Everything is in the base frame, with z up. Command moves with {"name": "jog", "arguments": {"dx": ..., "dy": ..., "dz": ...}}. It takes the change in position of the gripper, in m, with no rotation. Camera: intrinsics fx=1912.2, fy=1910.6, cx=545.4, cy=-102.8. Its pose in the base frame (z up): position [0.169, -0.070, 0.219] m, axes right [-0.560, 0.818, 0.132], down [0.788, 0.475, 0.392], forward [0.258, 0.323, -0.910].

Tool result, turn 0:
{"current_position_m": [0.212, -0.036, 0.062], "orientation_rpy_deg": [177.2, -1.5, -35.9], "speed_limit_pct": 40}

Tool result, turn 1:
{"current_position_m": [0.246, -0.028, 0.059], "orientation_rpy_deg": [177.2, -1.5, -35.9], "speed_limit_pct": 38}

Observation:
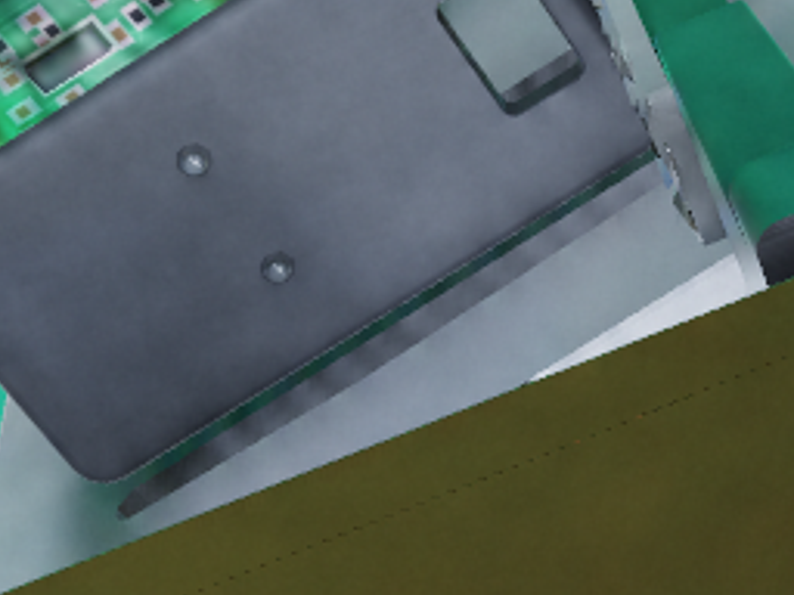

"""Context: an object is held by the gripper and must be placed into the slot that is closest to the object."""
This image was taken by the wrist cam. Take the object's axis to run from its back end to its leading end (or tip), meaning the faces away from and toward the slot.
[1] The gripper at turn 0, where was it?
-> [0.212, -0.036, 0.062]

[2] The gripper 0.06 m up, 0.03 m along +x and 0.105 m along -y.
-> {"name": "jog", "arguments": {"dx": 0.030, "dy": -0.105, "dz": 0.060}}

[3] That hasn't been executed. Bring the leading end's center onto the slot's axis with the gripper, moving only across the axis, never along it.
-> {"name": "jog", "arguments": {"dx": 0.000, "dy": 0.000, "dz": 0.000}}
